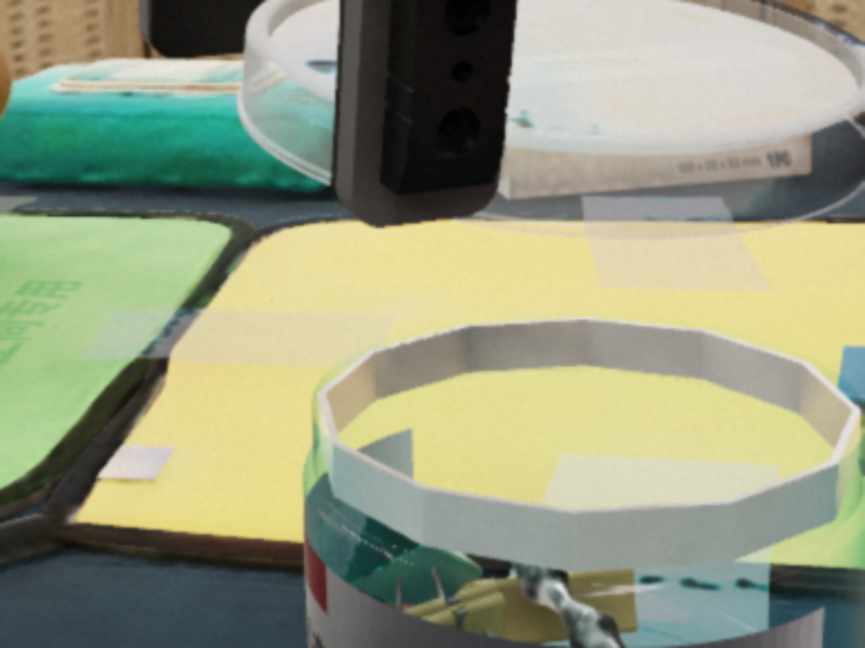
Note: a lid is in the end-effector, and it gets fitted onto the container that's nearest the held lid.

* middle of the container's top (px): [577, 400]
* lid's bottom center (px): [547, 116]
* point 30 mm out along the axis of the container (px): [578, 242]
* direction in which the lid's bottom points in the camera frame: [-0.02, 0.91, 0.41]
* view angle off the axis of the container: 68.6°
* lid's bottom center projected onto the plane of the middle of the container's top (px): [546, 427]
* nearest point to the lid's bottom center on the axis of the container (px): [580, 100]
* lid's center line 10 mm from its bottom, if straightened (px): [547, 57]
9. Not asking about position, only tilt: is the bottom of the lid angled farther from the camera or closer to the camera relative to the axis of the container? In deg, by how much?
farther, 6.3°
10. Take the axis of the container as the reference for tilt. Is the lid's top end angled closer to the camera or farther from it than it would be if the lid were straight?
It's angled closer to the camera.
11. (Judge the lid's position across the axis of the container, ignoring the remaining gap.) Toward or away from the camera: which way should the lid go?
Away from the camera
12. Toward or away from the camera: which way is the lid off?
Toward the camera
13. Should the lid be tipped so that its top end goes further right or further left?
left
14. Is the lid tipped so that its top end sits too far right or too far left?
right
